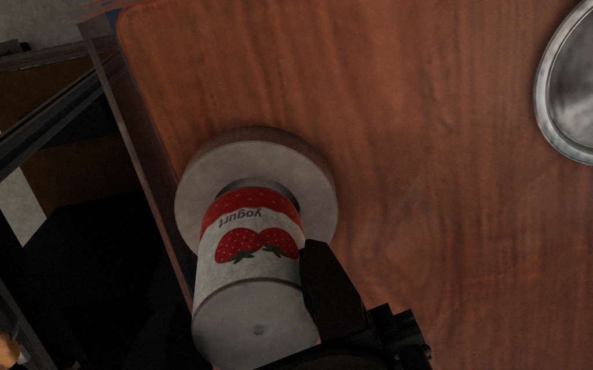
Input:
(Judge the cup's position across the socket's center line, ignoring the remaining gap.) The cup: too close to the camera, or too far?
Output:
Too close
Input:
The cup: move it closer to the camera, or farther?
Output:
Farther
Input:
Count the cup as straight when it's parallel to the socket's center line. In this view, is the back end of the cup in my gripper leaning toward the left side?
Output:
No
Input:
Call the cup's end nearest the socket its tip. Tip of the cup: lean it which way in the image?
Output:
Right
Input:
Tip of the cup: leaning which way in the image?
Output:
Left
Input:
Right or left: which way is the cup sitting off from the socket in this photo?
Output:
left
